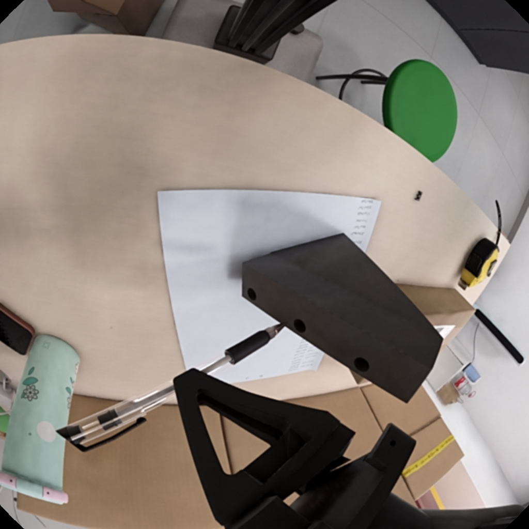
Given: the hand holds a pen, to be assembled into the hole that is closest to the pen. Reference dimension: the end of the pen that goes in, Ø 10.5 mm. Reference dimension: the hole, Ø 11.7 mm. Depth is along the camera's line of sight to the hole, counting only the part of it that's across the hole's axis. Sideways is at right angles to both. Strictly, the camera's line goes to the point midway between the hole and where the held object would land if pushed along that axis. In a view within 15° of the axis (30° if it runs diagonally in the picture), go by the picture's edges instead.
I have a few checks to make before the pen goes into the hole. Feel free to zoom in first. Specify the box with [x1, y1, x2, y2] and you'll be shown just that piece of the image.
[230, 280, 330, 380]
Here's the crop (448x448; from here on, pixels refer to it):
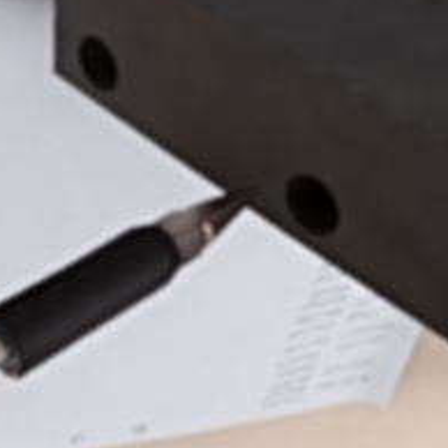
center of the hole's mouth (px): x=312, y=205
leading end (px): x=258, y=187
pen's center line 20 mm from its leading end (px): x=171, y=243
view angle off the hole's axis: 50°
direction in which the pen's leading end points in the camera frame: [0.72, -0.28, 0.64]
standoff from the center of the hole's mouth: 7 mm
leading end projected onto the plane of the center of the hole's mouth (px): x=287, y=169
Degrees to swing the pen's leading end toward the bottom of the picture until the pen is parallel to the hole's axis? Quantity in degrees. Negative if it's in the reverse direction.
1
